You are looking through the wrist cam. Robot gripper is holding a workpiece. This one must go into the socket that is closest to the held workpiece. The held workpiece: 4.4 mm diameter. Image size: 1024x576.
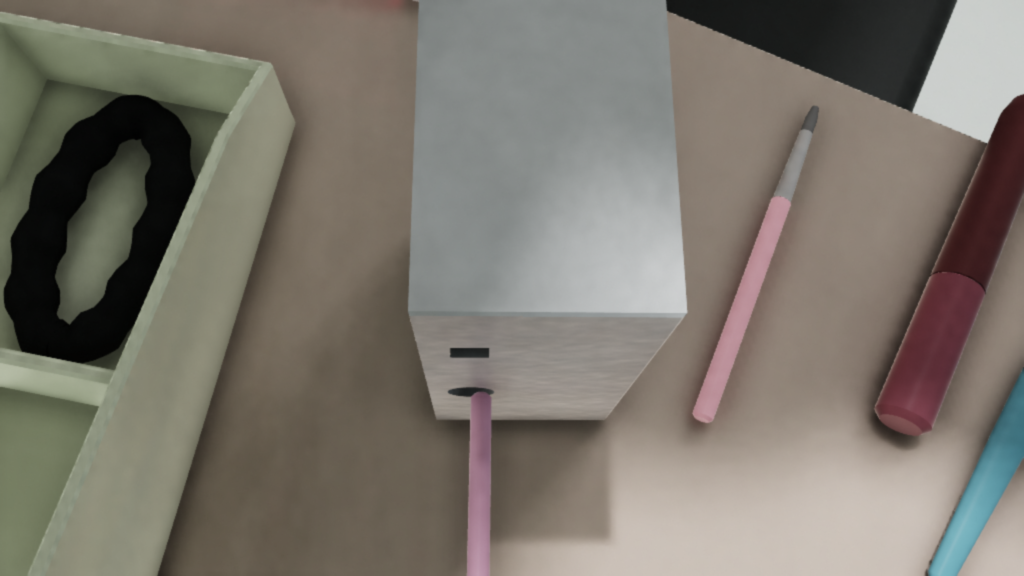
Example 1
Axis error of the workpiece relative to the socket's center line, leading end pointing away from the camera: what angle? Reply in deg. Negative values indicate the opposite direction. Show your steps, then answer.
If it were straight, the workpiece would be seen about 78° from end-on
It's seen about 68° from end-on
Its rear end leans 78 - 68 = 10° towards the camera, so its leading end points away from the camera
Answer: 10
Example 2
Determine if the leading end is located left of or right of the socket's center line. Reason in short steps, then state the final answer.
Leading end at [481, 394], socket at [471, 392]
Gap along the axis ≈ 1.3 mm
Pushed straight in, it lands at [481, 388]
Its miss has a component of 10.2 px right
Scale that way ≈ 4.65 px/mm
Offset = 10.2 / 4.65 = 2.2 mm
Answer: right
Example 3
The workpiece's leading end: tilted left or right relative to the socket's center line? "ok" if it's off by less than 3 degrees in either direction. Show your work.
Leading end at [481, 394]
30 mm back along its center line: [478, 537]
If it were straight, that would be at [480, 540]
The difference has a component of 1.3 px left
At about 5.03 px/mm, that's 1.3 / 5.03 = 0.3 mm
Its rear end leans asin(0.3 / 30) = 1° that way, so its leading end points right
Answer: ok
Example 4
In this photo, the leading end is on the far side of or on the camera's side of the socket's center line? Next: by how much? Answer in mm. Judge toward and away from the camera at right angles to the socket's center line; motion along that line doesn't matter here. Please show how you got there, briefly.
Leading end at [481, 394], socket at [471, 392]
Gap along the axis ≈ 1.3 mm
Pushed straight in, it lands at [481, 388]
Its miss has a component of 4.1 px towards the camera
Scale that way ≈ 0.96 px/mm
Offset = 4.1 / 0.96 = 4.3 mm
Answer: camera's side, 4.3 mm
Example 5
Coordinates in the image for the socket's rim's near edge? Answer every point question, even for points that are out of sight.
[471, 387]
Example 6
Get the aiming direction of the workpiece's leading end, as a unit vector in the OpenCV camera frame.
[0.00, -0.88, 0.48]
